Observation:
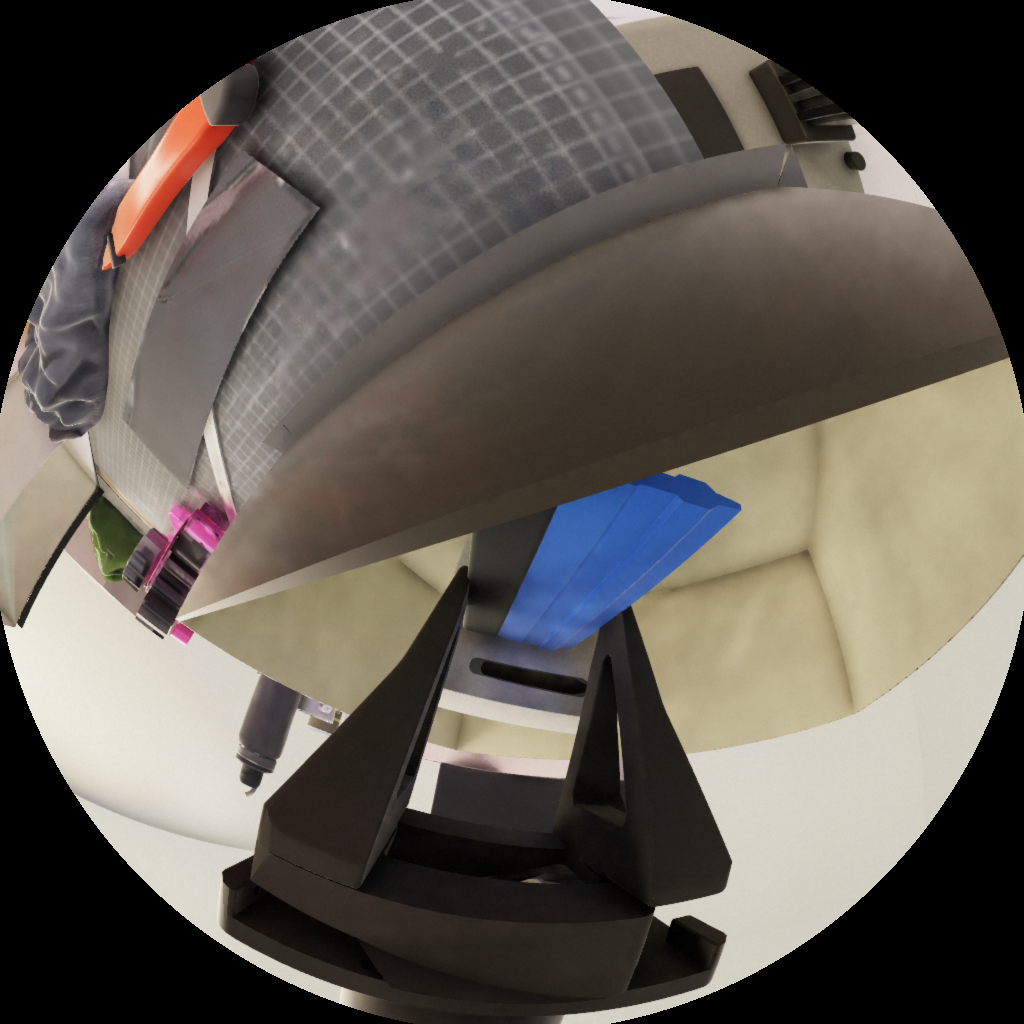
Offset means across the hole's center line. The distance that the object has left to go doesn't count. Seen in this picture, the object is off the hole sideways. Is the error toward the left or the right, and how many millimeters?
Toward the left, 8.3 mm
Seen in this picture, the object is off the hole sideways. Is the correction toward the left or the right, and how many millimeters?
Toward the right, 8.3 mm
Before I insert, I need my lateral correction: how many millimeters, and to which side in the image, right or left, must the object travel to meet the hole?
8.3 mm, right
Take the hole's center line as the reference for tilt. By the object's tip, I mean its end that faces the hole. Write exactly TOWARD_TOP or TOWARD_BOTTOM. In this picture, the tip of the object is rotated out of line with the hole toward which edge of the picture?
TOWARD_TOP
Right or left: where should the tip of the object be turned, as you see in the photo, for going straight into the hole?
left
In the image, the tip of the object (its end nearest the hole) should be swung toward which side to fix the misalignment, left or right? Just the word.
left
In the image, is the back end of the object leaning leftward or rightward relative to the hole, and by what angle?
Leftward, 4.9°
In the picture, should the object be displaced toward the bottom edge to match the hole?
Yes
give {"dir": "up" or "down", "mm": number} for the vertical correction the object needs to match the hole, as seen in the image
{"dir": "down", "mm": 16.3}
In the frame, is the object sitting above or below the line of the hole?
Above
